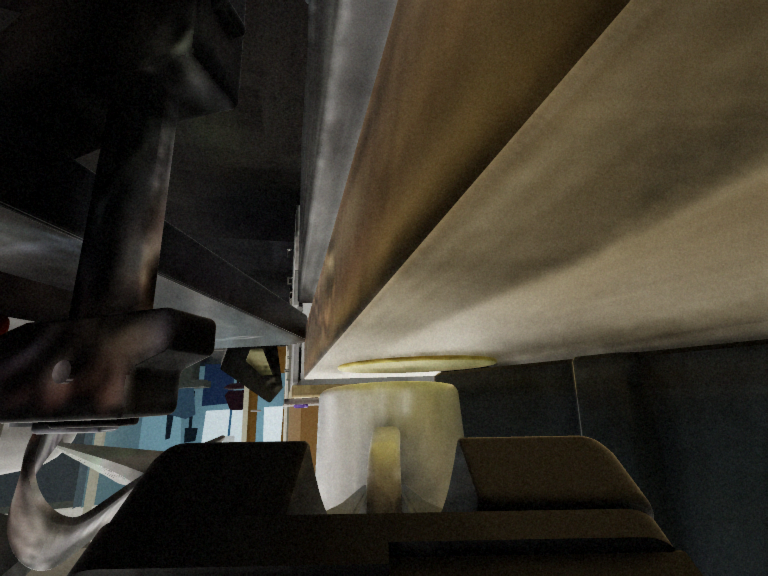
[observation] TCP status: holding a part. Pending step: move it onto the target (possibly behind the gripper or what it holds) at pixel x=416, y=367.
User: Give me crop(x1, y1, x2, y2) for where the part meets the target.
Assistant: crop(280, 256, 600, 576)
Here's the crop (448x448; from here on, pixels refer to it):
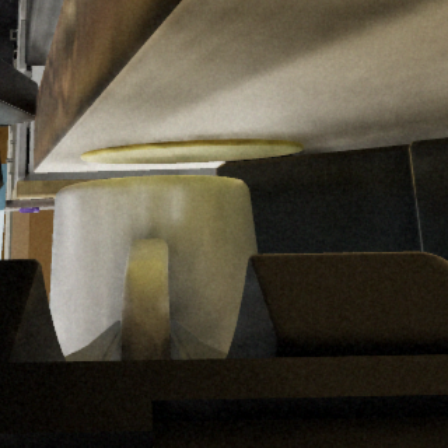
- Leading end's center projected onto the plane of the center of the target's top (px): (150, 164)
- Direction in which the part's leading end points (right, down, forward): [-0.04, -0.93, 0.36]
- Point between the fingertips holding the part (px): (143, 334)
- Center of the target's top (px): (190, 156)
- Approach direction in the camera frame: [-0.04, -0.96, 0.28]
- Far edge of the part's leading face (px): (154, 194)

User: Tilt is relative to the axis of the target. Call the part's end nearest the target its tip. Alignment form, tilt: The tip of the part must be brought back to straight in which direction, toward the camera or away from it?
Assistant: The tip must be brought back 4° toward the camera.

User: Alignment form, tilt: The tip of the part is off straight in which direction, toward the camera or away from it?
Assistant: The tip is off straight by 4° away from the camera.
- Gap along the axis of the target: 8 mm

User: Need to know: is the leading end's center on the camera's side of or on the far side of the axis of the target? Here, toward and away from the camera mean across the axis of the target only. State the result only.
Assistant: Far side

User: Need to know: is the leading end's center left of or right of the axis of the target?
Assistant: Left

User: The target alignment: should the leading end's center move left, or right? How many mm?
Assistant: 14 mm right
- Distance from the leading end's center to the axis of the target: 34 mm
